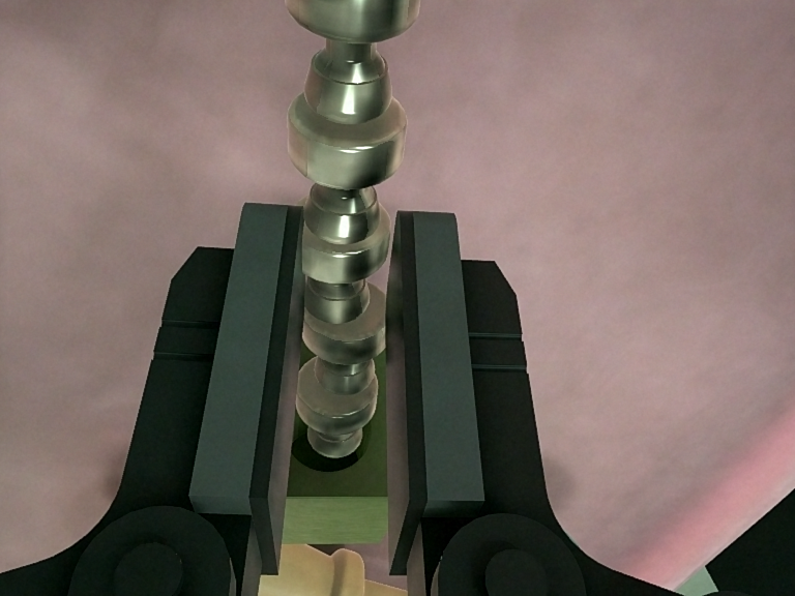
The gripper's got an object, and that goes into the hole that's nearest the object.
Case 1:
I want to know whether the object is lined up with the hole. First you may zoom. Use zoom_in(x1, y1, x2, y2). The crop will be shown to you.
zoom_in(130, 206, 520, 596)
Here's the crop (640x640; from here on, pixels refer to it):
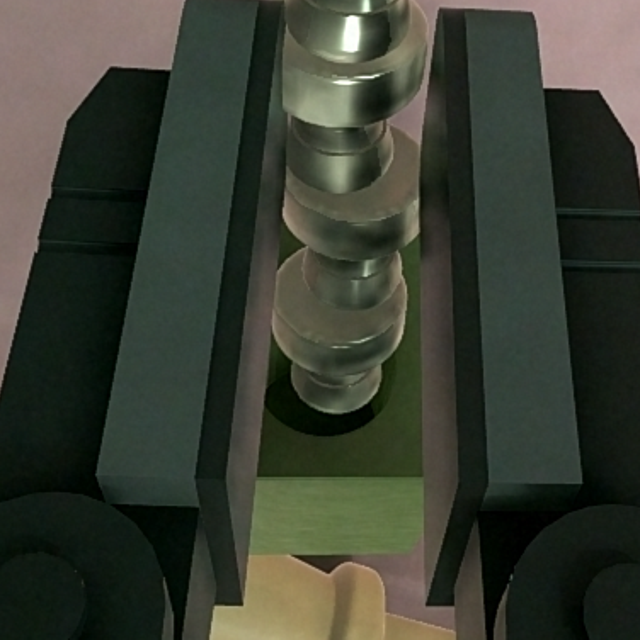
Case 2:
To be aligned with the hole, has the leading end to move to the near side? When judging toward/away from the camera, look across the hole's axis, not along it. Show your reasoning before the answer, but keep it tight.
Leading end at (336, 381), hole at (325, 366)
Gap along the axis ≈ 5.2 mm
Pushed straight in, it lands at (332, 397)
Its miss has a component of 29.4 px to the near side
Scale that way ≈ 8.82 px/mm
Offset = 29.4 / 8.82 = 3.3 mm
Answer: no
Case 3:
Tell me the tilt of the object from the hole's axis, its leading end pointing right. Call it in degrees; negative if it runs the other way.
5
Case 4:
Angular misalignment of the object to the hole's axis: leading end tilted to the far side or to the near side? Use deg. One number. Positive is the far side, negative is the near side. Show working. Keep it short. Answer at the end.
Leading end at (336, 381)
50 mm back along its center line: (351, 18)
If it were straight, that would be at (389, 145)
The difference has a component of 126.8 px to the far side
At about 11.66 px/mm, that's 126.8 / 11.66 = 10.9 mm
Its back end leans asin(10.9 / 50) = 13° that way, so its leading end points to the near side
Answer: -13
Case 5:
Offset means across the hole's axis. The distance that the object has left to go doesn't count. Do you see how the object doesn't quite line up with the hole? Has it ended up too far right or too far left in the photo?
It's ended up too far right.
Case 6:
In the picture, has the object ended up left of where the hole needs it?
No
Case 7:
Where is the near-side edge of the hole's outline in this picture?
(310, 435)
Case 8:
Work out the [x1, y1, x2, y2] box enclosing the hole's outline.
[252, 299, 396, 436]
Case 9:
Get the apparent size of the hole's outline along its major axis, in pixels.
144 px
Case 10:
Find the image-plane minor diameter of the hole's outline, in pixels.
136 px
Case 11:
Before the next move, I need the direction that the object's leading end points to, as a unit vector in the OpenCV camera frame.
[-0.09, 0.68, 0.73]
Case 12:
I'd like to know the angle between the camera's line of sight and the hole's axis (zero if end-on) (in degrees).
20°
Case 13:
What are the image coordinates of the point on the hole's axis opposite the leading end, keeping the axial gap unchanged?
(328, 349)
